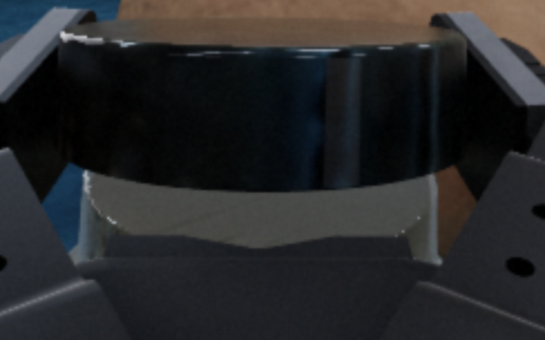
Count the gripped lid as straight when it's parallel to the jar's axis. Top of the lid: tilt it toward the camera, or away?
Toward
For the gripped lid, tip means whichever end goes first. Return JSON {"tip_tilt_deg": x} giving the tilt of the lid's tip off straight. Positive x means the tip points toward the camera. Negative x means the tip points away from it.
{"tip_tilt_deg": 10}
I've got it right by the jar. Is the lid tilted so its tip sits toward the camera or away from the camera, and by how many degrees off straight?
Tip toward the camera, 10°
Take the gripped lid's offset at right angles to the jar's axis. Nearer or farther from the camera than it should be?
nearer
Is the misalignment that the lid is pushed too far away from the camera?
No
